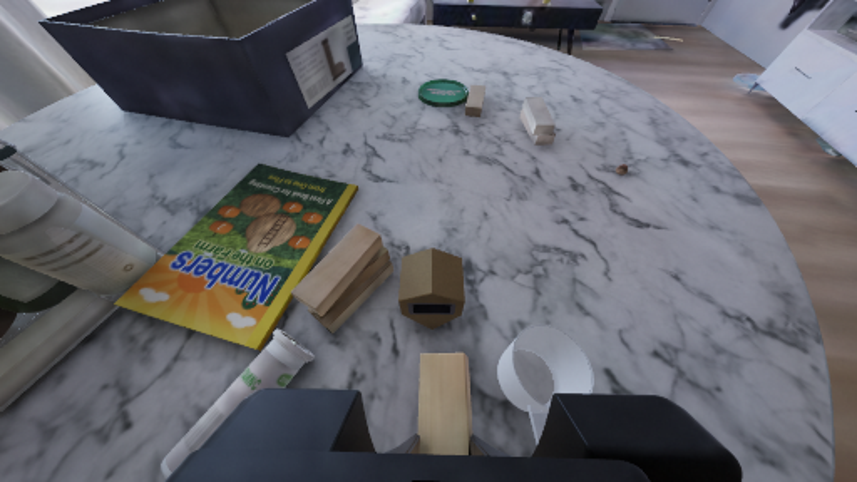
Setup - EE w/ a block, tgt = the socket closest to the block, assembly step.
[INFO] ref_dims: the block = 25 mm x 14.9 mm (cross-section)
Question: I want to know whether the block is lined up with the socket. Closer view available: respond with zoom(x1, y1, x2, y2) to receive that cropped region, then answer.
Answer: zoom(320, 240, 550, 470)
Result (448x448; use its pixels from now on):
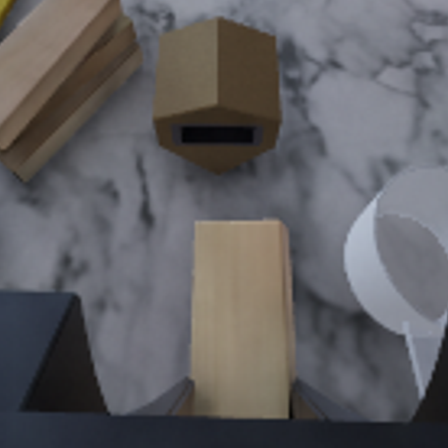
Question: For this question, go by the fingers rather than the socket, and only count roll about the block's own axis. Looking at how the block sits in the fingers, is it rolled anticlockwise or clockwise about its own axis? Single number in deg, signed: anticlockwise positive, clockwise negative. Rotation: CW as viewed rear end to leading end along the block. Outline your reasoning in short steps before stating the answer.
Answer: Across its leading end, its midline runs from (201, 225) to (284, 223)
Square in the fingers, that would run from (199, 224) to (285, 225)
So it's rolled about 13° anticlockwise
So: 13
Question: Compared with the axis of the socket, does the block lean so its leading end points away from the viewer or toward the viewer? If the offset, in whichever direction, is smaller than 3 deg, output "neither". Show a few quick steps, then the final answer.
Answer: If it were straight, the block would be seen about 77° from end-on
It's seen about 82° from end-on
Its rear end leans 82 - 77 = 5° away from the viewer, so its leading end points toward the viewer
So: Toward
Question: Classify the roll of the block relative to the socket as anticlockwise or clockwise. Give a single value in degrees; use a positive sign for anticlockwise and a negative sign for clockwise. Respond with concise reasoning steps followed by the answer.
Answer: Across its leading end, its midline runs from (201, 225) to (284, 223)
Matched to the socket, that would run from (199, 223) to (285, 225)
So it's rolled about 15° anticlockwise
So: 15
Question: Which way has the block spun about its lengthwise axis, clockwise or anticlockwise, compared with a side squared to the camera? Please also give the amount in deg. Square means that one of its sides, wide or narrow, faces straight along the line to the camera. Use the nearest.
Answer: 12 deg anticlockwise
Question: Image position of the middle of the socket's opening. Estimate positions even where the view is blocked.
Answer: (217, 135)
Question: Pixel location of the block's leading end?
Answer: (242, 224)
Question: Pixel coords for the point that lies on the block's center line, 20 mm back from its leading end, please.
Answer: (243, 303)
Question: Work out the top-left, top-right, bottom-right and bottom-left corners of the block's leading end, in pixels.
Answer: (194, 221), (281, 219), (288, 227), (208, 229)
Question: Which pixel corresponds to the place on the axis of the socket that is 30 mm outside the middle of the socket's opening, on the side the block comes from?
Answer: (216, 226)
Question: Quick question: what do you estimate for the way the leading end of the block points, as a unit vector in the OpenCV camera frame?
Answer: [0.02, -0.85, 0.52]
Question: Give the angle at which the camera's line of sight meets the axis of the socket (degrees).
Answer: 69
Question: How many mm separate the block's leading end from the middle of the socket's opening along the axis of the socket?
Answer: 32.3 mm
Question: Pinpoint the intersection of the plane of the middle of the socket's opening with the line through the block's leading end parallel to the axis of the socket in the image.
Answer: (240, 120)
